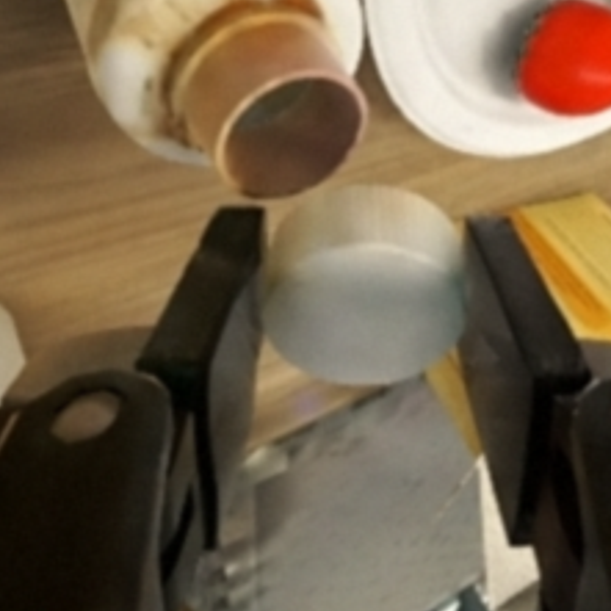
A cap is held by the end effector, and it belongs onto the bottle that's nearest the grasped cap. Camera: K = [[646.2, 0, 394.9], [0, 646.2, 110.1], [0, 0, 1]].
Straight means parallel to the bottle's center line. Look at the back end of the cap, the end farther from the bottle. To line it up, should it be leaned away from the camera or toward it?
Away
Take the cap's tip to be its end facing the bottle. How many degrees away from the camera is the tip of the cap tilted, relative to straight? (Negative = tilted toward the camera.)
18°
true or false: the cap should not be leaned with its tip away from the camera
true
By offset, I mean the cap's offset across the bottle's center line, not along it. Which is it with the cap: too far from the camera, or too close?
Too far from the camera, 16 mm.
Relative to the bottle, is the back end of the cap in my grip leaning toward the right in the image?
No
